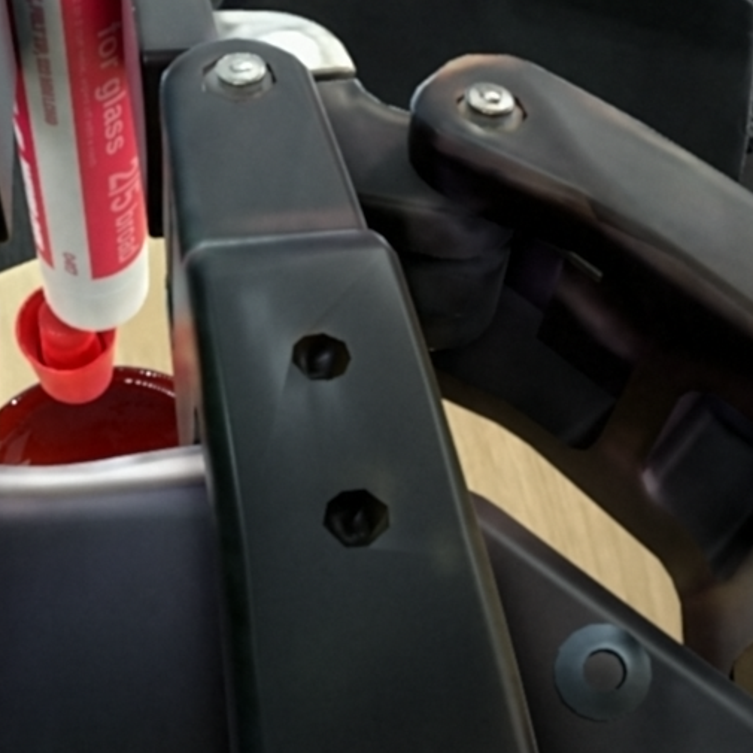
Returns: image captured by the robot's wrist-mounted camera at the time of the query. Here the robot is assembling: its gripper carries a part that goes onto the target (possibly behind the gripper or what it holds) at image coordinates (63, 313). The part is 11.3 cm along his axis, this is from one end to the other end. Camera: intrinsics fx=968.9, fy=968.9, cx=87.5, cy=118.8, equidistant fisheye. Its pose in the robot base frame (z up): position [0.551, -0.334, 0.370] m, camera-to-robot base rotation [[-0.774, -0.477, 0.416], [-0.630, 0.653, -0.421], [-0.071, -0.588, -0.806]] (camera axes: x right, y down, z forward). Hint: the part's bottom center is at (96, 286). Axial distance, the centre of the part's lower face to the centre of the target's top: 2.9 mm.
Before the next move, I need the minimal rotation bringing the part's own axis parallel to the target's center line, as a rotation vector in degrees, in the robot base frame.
[-3, -2, 0]
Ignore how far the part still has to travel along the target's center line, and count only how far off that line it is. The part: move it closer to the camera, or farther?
Closer
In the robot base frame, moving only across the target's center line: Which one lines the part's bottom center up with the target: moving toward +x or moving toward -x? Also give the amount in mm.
2.5 mm +x
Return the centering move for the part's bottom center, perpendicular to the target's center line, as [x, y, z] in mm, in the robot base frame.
[2.5, 6.7, 0.0]
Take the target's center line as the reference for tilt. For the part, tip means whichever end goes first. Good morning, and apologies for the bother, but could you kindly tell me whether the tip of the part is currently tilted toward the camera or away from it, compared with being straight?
Toward
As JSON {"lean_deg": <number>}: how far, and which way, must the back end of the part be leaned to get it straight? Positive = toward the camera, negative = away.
{"lean_deg": 4.0}
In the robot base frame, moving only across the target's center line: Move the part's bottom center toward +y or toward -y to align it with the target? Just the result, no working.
+y
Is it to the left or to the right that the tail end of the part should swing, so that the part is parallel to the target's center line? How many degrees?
1.1° left
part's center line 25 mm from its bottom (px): (87, 205)
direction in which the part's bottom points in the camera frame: [0.06, 0.65, 0.76]
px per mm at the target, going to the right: 5.7
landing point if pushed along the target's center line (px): (97, 294)
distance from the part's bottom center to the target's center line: 7.1 mm
